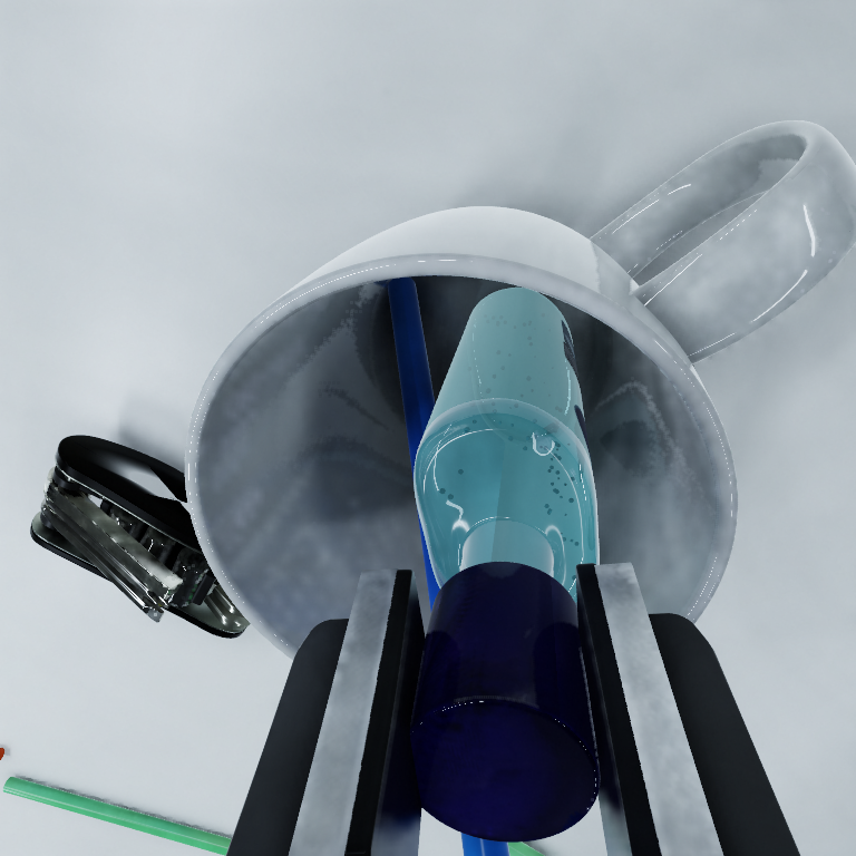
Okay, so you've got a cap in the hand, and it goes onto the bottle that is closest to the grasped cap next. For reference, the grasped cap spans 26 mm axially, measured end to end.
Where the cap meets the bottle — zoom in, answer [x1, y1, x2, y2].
[270, 340, 730, 800]
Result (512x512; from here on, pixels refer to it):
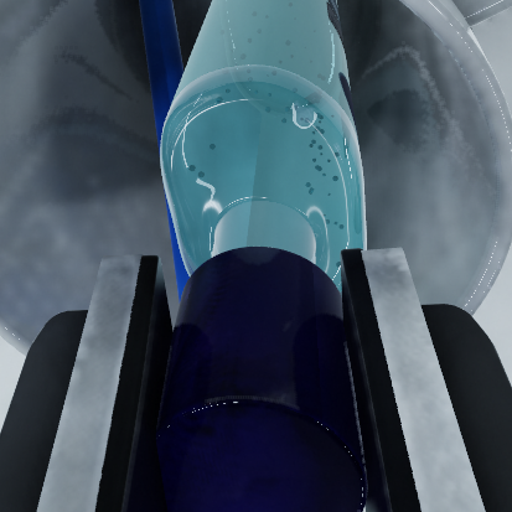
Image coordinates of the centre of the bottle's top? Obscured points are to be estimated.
(265, 243)
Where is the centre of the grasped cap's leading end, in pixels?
(261, 313)
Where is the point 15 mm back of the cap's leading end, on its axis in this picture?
(257, 399)
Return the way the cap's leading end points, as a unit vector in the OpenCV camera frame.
[0.15, -0.39, 0.91]
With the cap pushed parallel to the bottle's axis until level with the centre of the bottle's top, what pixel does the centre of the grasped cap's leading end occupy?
(266, 253)
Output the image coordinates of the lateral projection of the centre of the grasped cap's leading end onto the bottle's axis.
(259, 302)
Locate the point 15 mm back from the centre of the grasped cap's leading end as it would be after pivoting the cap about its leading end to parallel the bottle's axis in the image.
(253, 405)
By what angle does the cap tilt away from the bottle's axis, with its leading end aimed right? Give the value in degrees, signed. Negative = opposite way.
-1
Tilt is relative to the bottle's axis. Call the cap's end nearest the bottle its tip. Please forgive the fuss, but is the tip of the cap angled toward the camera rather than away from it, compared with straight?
No
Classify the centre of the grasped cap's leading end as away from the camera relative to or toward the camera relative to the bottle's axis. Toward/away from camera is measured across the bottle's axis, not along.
Away
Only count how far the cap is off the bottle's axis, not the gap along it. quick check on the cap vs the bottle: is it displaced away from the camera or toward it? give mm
away from the camera, 1.9 mm
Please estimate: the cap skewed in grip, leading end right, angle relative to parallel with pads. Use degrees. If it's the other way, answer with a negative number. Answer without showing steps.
3
